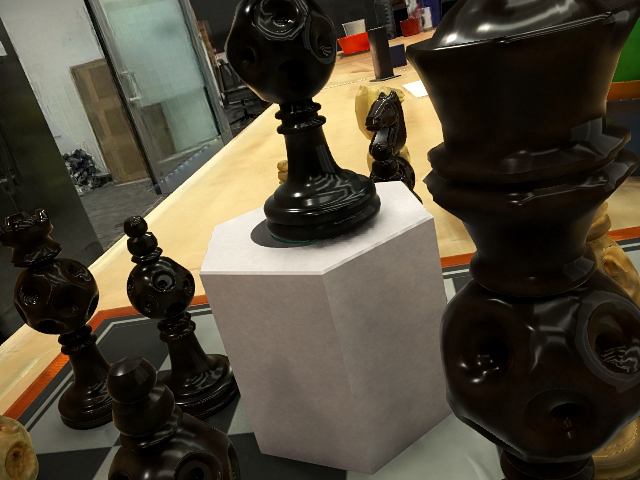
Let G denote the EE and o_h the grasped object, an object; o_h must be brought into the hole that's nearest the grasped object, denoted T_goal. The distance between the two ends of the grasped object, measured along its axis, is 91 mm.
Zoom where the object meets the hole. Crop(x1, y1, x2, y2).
crop(190, 0, 530, 340)
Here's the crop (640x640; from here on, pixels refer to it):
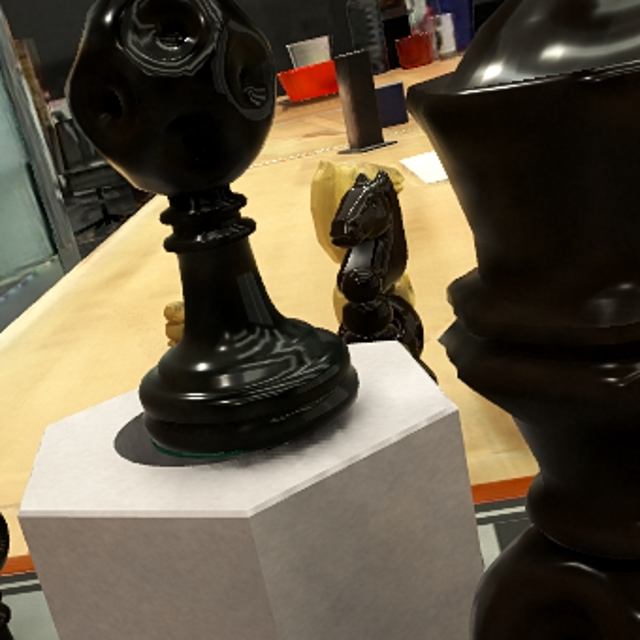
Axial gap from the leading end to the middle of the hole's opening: 1.5 mm
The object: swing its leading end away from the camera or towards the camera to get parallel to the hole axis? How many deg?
Away, 0.2 degrees
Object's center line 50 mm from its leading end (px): [164, 51]
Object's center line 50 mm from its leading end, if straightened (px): [167, 50]
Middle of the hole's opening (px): [227, 416]
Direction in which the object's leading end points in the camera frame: [0.23, 0.90, 0.36]
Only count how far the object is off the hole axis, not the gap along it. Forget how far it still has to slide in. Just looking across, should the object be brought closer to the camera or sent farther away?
farther away
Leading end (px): [253, 413]
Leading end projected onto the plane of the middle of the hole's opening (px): [256, 422]
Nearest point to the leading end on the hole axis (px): [225, 407]
